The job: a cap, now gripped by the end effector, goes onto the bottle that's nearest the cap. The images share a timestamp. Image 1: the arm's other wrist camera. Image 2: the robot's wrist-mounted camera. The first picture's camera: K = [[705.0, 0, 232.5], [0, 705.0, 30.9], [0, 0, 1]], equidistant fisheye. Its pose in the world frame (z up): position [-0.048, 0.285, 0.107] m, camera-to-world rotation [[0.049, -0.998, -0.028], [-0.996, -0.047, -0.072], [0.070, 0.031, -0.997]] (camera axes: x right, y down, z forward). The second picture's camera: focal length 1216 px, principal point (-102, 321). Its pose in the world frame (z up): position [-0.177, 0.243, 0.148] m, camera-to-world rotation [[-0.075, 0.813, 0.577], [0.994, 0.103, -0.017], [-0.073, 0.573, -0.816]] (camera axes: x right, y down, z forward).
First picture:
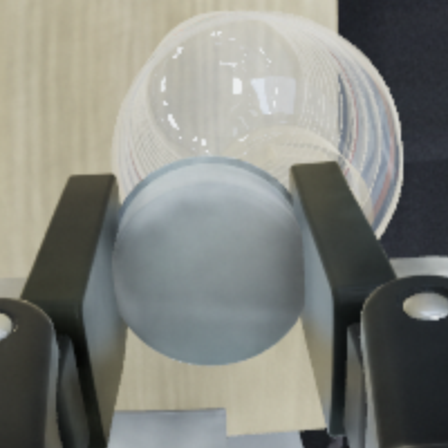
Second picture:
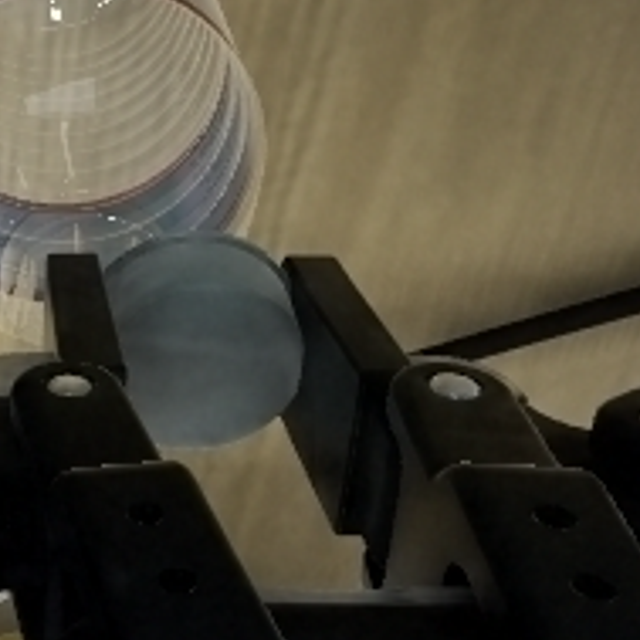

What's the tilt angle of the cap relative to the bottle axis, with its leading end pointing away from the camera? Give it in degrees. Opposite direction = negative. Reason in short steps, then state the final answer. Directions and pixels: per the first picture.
If it were straight, the cap would be seen about 20° from end-on
It's seen about 20° from end-on
Its back end leans 20 - 20 = 0°
Answer: 0

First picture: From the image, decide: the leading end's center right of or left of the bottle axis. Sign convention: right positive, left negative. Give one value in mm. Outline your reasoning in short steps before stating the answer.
Leading end at (209, 250), bottle at (293, 224)
Gap along the axis ≈ 2.5 mm
Pushed straight on, it lands at (209, 244)
Its miss has a component of 86.5 px left
Scale that way ≈ 6.64 px/mm
Offset = 86.5 / 6.64 = 13.0 mm
Answer: -13.0
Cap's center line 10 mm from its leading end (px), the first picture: (211, 275)
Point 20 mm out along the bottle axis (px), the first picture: (317, 271)
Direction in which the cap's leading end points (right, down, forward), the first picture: [-0.05, -0.05, 1.00]
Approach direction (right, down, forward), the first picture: [-0.07, -0.03, 1.00]
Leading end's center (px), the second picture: (186, 321)
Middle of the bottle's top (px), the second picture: (90, 322)
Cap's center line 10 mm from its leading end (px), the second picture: (197, 364)
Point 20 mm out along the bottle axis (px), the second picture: (99, 412)
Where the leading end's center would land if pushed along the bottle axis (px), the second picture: (184, 311)
